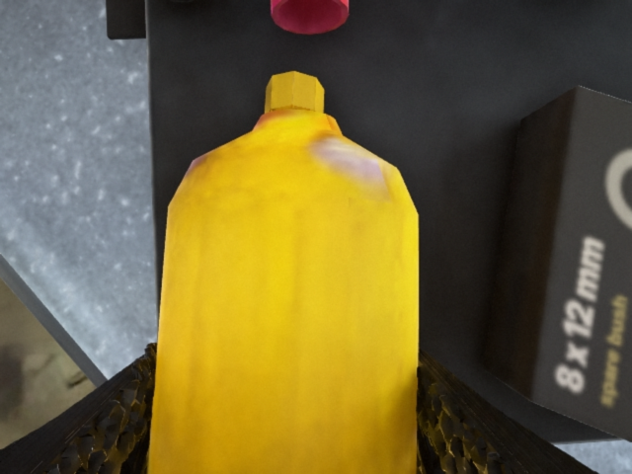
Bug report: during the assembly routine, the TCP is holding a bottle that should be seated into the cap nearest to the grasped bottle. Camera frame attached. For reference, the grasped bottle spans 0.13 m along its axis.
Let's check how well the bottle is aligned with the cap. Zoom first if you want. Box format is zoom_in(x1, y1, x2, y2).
zoom_in(100, 0, 430, 330)
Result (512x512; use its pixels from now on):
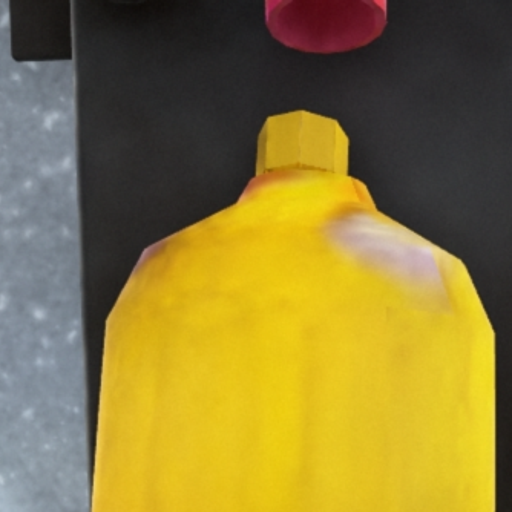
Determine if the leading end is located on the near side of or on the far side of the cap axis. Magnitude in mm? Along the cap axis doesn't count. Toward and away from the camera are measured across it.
far side, 2.6 mm
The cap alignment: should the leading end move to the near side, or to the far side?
near side
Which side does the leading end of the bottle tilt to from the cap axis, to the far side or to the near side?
far side
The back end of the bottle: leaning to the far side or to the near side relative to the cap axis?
near side
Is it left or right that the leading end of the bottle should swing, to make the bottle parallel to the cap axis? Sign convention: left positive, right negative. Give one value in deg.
+3
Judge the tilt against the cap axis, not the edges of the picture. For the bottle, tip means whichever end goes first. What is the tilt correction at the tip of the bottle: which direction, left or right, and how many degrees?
Left, 3°
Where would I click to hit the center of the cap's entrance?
(326, 23)
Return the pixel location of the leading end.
(303, 137)
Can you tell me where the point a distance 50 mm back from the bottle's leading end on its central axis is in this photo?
(288, 430)
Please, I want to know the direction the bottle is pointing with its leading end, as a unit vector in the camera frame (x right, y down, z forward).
[0.04, -0.99, 0.16]
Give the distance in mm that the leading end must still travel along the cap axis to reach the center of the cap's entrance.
17.7 mm
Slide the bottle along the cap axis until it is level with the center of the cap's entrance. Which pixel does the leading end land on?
(302, 31)
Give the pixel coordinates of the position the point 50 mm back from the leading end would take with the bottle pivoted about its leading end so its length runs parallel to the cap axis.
(305, 427)
